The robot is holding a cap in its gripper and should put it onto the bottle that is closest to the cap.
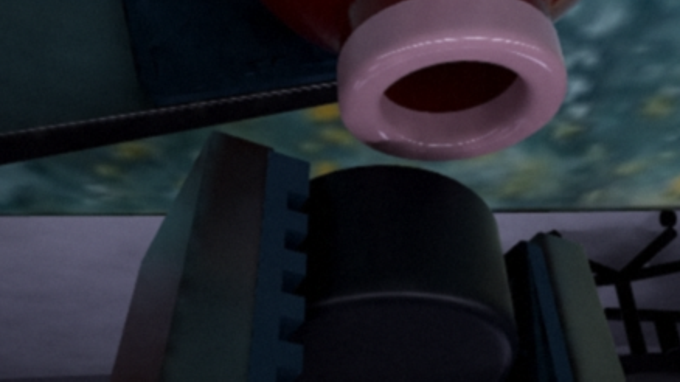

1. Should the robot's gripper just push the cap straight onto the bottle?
Not yet. Swing the cap's back end 15.5° farther from the camera, pivoting on its leading end. Shift the cap 9 mm right and 14 mm closer to the camera. Then slide it straight on.
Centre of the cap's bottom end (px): (376, 247)
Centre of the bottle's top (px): (452, 110)
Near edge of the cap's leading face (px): (362, 163)
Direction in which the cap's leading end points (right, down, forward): [-0.07, -0.67, 0.74]
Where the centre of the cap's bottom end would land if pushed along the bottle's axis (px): (372, 183)
